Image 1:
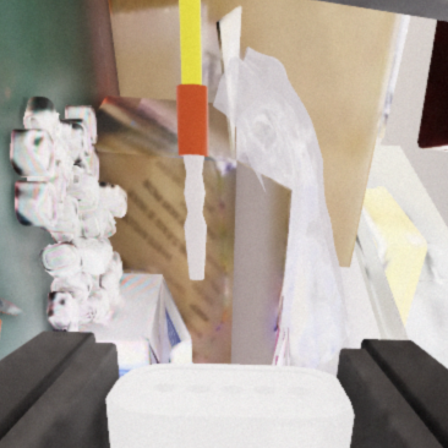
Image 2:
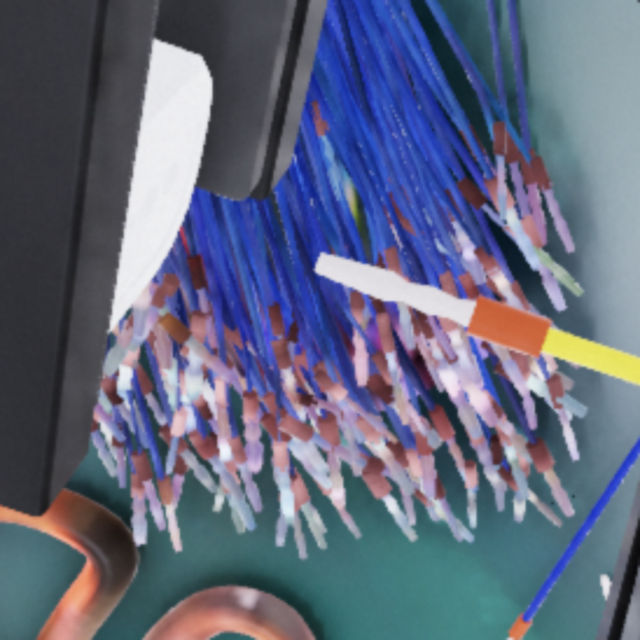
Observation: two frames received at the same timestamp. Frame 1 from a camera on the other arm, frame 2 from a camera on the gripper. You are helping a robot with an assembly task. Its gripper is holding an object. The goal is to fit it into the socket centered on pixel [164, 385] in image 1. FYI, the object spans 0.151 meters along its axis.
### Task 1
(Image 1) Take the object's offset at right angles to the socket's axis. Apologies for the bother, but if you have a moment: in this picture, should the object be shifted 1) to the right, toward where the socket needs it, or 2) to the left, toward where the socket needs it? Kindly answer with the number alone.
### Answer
2
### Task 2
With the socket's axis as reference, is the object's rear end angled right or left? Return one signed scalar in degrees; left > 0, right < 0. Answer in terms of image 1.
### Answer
+1
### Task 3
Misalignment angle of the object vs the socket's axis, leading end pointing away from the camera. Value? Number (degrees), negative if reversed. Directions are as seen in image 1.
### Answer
0
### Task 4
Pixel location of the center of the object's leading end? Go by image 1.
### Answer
[196, 279]
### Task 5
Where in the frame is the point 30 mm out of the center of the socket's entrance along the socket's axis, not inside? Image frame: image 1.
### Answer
[152, 87]
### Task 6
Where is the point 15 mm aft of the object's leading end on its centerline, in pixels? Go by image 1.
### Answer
[192, 120]
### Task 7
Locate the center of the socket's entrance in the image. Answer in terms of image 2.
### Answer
[175, 175]
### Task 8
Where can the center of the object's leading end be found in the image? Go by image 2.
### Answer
[318, 262]
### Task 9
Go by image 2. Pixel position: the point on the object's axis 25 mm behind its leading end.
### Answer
[637, 370]
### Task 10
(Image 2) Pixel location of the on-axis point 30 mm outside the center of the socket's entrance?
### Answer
[552, 308]
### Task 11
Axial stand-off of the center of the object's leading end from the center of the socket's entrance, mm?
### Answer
12.6 mm
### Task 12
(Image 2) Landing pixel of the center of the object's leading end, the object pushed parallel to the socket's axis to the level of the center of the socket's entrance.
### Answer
[154, 205]
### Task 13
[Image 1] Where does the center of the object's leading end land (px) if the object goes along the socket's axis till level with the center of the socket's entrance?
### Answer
[197, 385]
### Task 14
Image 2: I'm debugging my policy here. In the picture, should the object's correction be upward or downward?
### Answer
Upward
